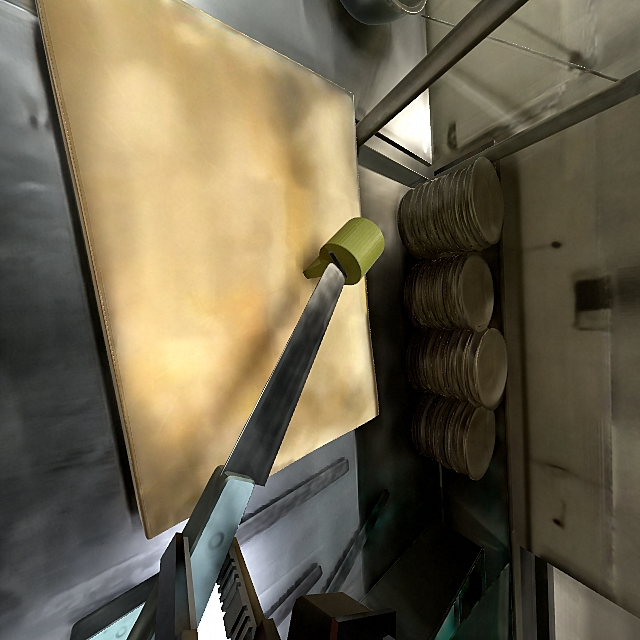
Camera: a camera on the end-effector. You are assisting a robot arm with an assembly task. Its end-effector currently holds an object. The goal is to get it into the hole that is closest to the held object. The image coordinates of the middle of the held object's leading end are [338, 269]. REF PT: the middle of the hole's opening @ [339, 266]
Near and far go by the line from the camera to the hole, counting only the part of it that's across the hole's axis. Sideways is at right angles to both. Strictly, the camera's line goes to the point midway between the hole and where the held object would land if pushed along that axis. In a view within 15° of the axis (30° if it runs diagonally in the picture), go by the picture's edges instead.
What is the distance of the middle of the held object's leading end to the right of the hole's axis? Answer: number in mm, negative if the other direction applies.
+1.4
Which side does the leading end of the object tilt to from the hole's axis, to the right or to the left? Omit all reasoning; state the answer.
left
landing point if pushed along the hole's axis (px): [344, 262]
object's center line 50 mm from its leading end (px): [318, 314]
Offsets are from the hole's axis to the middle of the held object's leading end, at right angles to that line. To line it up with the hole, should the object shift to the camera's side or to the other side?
the other side
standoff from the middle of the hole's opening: 9.9 mm
